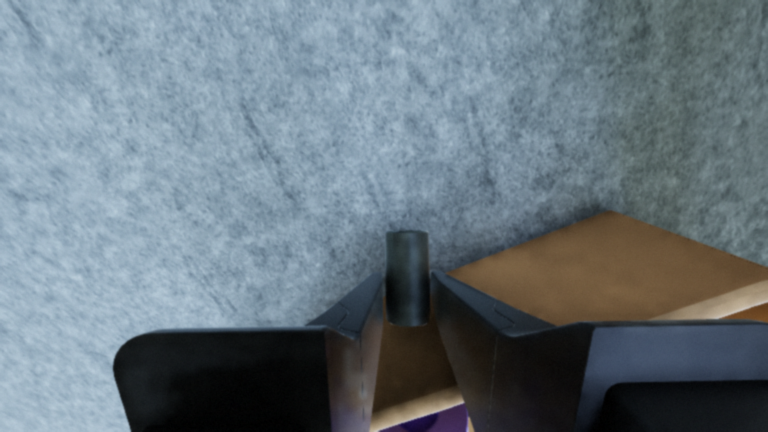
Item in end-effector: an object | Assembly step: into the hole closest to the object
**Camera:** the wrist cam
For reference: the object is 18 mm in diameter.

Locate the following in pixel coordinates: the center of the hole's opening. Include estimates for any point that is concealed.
(415, 406)
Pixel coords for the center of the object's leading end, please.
(408, 319)
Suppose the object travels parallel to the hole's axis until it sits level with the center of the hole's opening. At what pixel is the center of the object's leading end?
(416, 407)
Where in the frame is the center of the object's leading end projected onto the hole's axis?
(406, 318)
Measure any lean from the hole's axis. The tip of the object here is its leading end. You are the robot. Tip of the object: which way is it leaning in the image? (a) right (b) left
b
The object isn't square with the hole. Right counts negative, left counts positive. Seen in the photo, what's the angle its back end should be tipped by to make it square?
5°
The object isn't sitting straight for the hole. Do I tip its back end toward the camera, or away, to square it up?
Toward
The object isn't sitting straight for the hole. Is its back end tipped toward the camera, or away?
Away
